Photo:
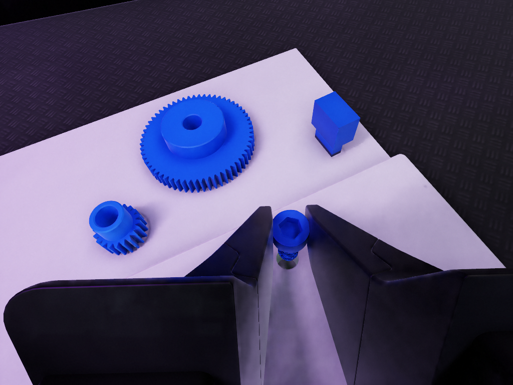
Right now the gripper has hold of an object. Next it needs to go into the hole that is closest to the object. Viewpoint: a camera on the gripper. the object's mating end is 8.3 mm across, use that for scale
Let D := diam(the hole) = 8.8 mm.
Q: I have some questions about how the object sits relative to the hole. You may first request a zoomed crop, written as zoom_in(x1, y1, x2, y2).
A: zoom_in(230, 200, 330, 300)
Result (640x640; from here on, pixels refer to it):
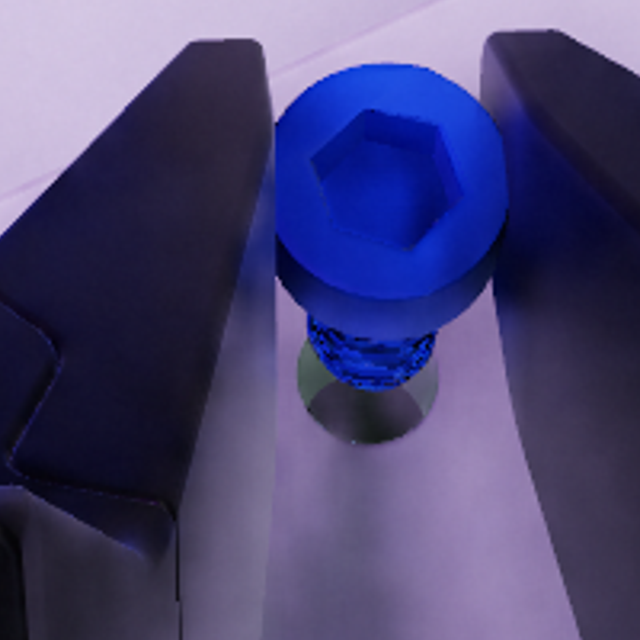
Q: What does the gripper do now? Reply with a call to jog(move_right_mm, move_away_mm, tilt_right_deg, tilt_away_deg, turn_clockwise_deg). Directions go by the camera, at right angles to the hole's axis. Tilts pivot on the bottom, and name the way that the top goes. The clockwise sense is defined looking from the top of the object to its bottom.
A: jog(-0.1, -1.9, 0, 4, 0)
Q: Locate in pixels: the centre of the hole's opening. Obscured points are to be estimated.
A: (367, 373)
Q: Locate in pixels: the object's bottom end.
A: (371, 325)
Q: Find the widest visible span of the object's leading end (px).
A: 132 px
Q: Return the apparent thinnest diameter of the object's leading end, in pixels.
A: 126 px
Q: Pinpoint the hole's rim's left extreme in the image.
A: (297, 367)
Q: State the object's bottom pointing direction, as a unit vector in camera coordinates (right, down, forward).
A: [0.07, 0.43, 0.90]
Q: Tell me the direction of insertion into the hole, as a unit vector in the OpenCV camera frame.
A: [0.07, 0.50, 0.87]
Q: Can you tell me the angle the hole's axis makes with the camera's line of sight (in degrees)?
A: 17.9°
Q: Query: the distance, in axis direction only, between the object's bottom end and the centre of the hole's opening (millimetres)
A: 4 mm
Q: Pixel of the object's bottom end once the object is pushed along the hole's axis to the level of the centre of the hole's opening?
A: (370, 345)
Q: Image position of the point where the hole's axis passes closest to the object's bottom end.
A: (368, 354)
